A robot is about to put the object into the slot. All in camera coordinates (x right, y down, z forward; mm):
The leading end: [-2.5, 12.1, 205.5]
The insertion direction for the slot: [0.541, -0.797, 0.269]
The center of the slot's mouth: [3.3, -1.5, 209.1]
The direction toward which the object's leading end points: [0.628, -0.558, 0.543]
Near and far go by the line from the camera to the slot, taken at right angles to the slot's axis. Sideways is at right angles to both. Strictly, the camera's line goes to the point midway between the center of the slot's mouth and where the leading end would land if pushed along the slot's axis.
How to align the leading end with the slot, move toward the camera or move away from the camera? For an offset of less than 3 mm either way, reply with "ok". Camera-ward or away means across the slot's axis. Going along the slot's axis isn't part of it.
ok
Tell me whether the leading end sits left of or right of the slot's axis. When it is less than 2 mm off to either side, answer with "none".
right
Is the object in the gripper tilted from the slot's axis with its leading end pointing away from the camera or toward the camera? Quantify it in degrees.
away, 18 deg
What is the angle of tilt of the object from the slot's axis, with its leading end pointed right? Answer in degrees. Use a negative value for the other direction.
+12
